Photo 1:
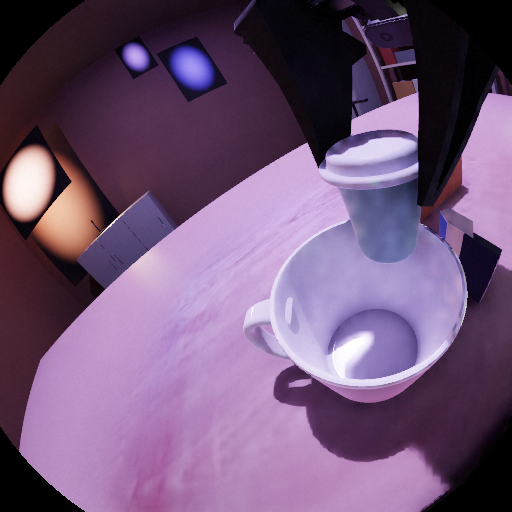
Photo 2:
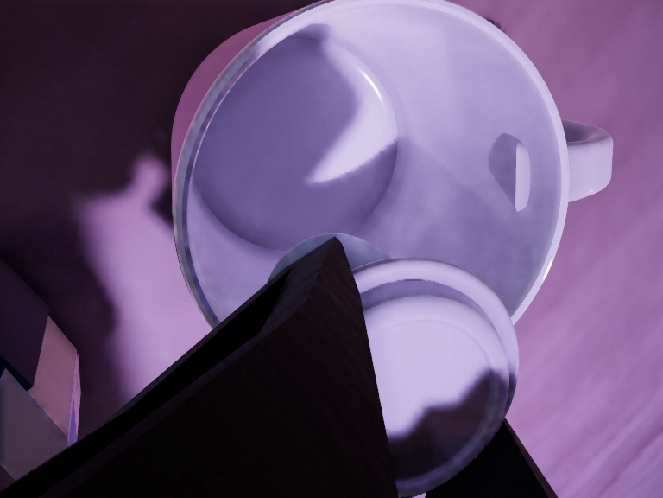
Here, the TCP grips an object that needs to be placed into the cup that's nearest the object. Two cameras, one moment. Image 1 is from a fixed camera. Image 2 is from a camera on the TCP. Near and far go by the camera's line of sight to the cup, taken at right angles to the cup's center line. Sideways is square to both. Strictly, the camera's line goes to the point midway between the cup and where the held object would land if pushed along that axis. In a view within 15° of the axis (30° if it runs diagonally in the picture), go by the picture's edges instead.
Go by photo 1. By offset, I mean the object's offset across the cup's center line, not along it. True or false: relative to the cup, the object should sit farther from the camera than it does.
False
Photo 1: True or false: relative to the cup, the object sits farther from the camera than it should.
True
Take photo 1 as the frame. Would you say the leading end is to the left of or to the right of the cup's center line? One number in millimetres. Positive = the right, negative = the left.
11.1
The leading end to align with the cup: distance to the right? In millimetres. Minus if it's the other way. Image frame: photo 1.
-11.1
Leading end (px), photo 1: (388, 243)
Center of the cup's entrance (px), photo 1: (364, 277)
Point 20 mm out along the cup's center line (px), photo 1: (356, 235)
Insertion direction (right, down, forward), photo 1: [0.46, 0.70, 0.55]
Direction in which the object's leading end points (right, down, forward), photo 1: [0.45, 0.70, 0.55]
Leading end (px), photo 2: (326, 293)
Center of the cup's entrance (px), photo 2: (388, 214)
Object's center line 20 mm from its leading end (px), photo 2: (360, 338)
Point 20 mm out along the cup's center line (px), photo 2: (432, 245)
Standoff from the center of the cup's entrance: 1.2 mm
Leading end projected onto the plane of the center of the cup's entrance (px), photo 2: (325, 291)
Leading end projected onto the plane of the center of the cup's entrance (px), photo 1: (388, 245)
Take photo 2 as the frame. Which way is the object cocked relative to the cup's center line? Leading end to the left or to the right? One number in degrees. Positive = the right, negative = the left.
0
